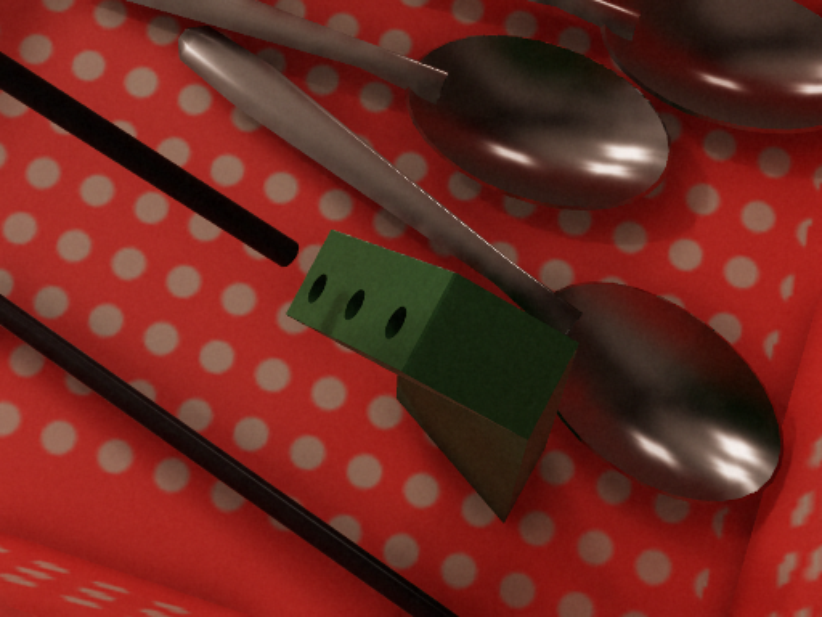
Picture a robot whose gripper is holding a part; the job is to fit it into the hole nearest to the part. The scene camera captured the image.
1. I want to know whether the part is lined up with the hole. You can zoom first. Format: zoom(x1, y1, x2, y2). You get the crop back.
zoom(170, 130, 450, 410)
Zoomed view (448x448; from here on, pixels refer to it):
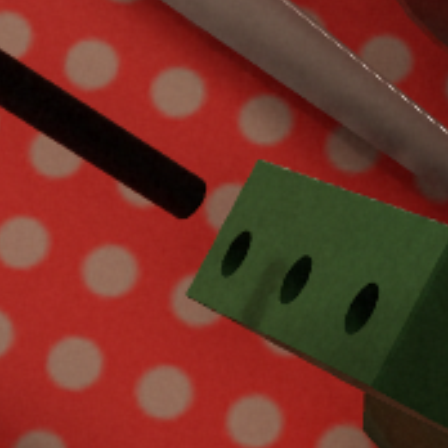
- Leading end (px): (192, 200)
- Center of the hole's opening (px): (295, 279)
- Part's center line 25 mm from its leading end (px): (22, 92)
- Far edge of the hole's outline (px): (286, 274)
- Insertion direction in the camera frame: [0.80, 0.45, 0.41]
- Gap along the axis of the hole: 13.7 mm
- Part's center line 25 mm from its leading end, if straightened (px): (6, 97)
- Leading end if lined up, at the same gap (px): (196, 225)
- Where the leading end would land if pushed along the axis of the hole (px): (289, 254)
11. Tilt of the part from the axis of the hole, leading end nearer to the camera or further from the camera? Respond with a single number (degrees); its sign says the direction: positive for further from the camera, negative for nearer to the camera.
8
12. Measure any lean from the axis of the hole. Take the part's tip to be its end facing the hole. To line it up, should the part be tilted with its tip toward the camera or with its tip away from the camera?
Tilt it 8° with its tip toward the camera.
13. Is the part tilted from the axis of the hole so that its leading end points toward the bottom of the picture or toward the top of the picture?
Down
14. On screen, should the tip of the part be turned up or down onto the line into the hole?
up
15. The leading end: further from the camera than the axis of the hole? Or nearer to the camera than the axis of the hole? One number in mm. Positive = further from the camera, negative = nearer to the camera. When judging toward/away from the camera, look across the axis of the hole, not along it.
5.4
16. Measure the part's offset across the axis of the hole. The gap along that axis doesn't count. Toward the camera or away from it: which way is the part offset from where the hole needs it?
Away
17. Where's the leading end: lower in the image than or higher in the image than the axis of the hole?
Higher
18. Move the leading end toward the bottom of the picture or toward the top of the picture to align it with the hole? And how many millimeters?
Down, 2.3 mm
